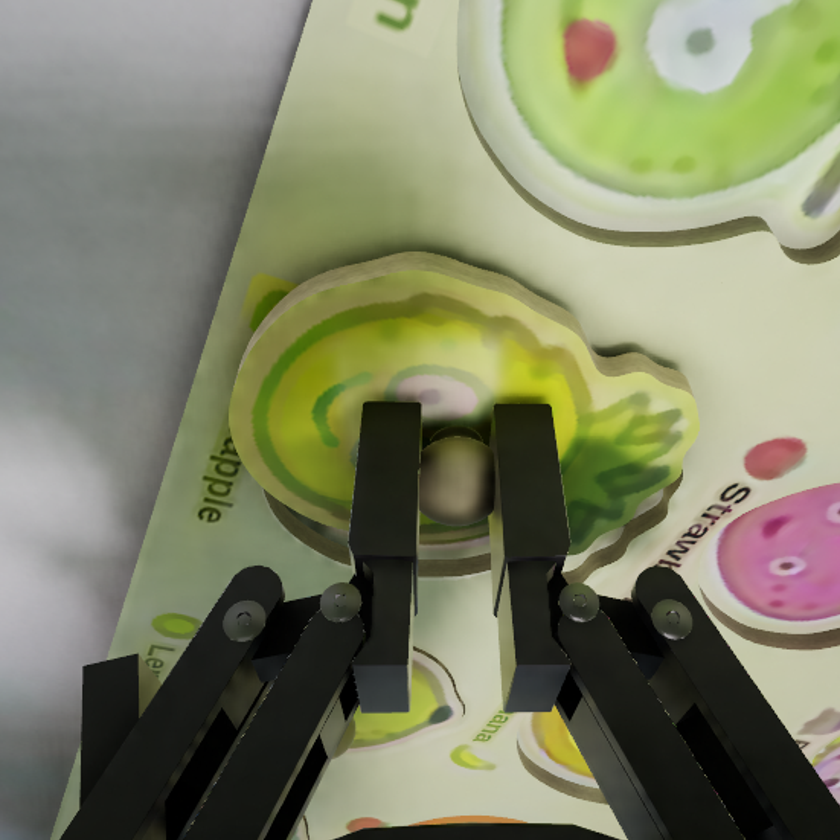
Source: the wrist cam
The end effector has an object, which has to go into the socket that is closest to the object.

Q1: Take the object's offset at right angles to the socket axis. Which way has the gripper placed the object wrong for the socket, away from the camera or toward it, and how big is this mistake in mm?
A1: Toward the camera, 16.8 mm.

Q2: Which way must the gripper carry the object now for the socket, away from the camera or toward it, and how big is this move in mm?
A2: Away from the camera, 16.8 mm.

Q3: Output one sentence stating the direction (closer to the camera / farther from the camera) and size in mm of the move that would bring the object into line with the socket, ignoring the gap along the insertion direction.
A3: Move it 16.8 mm farther from the camera.
